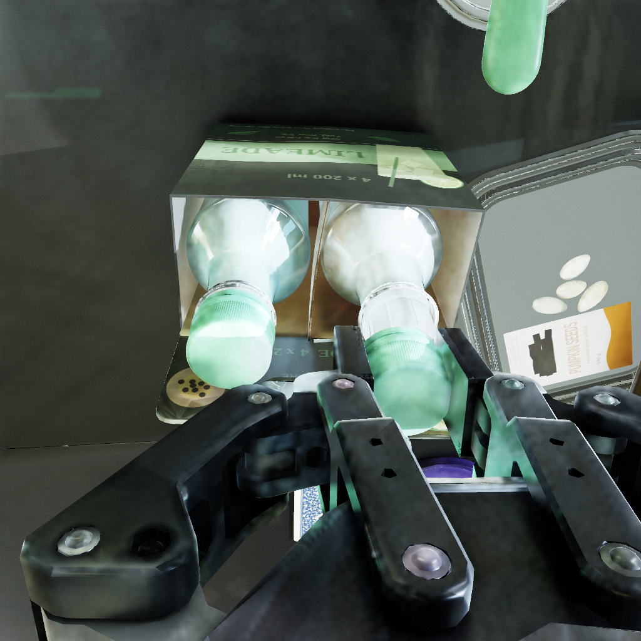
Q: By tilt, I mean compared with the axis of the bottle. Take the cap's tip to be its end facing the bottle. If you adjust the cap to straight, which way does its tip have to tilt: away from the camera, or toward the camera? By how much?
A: Toward the camera, 1.7 degrees

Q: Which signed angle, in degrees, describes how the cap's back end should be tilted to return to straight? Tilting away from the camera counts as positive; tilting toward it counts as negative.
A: +1.7°

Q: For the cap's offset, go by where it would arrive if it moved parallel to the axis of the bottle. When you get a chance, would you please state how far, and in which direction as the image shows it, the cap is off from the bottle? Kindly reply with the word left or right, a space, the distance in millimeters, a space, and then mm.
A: left 3 mm

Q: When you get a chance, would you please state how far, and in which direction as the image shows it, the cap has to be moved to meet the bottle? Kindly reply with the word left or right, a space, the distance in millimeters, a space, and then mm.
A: right 3 mm
